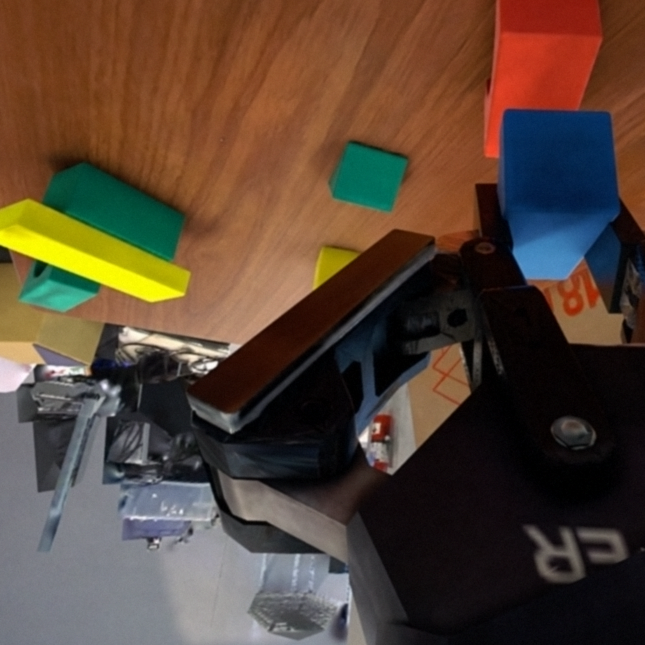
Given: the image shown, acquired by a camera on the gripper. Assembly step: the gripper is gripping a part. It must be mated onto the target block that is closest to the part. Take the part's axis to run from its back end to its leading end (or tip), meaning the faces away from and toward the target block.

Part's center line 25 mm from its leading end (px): (540, 237)
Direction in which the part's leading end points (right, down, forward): [0.02, -0.94, 0.34]
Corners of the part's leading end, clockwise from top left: (503, 106), (612, 109), (562, 202), (483, 200)

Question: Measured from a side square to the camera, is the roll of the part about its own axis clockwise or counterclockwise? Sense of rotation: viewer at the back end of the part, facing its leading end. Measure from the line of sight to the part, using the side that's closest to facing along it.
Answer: Clockwise
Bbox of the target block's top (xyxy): [483, 33, 604, 161]
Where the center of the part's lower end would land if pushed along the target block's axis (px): (535, 106)
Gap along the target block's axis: 22 mm
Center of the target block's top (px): (535, 106)
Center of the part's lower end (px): (537, 162)

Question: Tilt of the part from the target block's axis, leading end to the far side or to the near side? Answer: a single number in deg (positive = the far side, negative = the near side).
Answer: -6.9

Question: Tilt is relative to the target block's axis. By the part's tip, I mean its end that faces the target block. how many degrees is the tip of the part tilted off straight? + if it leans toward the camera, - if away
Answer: +6.9°

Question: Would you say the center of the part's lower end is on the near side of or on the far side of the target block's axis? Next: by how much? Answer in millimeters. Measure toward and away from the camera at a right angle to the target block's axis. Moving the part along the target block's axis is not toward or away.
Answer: 0 mm
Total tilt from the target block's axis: 6.9°
